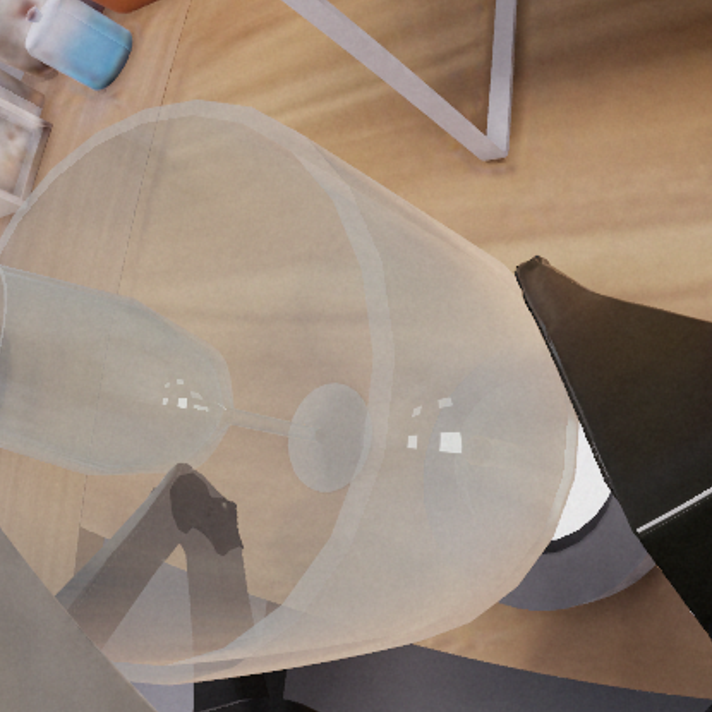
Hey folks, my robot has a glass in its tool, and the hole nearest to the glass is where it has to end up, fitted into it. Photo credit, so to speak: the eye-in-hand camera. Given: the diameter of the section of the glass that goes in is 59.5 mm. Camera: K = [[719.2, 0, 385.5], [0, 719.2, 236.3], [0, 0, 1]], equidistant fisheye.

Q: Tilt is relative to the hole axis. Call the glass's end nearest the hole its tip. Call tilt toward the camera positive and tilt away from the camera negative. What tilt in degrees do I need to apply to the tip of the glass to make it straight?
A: +14°

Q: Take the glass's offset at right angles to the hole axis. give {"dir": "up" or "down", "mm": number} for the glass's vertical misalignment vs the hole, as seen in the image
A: {"dir": "up", "mm": 4.7}

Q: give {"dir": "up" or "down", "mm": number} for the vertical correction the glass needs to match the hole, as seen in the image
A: {"dir": "down", "mm": 4.7}

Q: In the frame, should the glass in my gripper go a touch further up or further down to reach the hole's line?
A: down

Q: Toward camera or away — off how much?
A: 10.4 mm toward the camera.

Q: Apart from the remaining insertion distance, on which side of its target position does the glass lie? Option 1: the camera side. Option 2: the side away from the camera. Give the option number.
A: 1

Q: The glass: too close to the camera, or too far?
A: Too close
